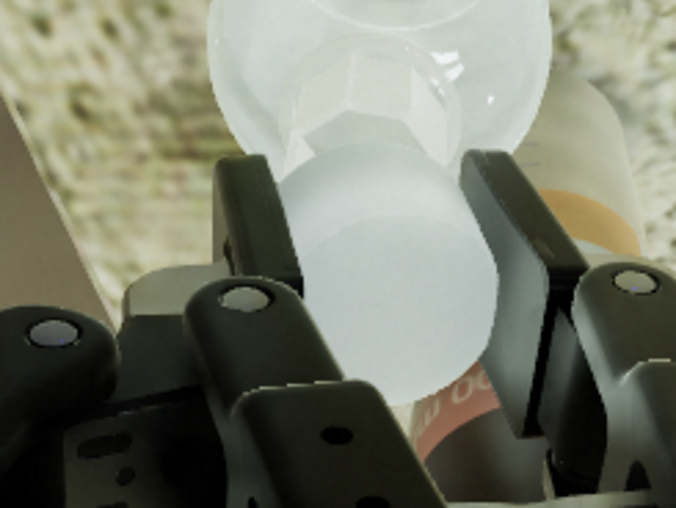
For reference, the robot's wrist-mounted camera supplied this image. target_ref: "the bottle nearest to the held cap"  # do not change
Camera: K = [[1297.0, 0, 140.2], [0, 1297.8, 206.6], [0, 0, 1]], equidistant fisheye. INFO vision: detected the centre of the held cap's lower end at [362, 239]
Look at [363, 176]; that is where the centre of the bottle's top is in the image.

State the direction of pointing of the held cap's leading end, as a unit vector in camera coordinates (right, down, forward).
[-0.03, -0.48, 0.88]
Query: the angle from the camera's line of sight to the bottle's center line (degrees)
29°
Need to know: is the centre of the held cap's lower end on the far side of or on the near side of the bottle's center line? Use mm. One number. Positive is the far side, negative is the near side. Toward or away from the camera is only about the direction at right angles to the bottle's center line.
1.5
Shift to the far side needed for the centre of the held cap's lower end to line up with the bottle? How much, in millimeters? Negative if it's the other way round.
-1.5
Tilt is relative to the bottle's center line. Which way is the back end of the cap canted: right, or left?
It's canted right.
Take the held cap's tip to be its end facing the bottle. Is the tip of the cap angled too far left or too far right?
Too far left
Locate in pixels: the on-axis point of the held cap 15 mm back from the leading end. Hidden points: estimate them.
[384, 302]
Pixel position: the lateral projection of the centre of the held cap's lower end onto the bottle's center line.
[356, 229]
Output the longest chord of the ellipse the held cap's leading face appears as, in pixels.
220 px
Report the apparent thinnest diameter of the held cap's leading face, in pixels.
186 px
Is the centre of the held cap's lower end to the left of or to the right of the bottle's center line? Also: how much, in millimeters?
right, 1.0 mm
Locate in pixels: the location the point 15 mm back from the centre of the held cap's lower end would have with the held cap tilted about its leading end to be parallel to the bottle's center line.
[355, 303]
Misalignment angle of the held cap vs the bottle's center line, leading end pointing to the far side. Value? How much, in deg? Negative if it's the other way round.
2
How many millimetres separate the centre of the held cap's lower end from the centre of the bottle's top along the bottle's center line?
14.5 mm
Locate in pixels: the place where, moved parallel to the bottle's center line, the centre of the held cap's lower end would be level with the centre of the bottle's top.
[369, 186]
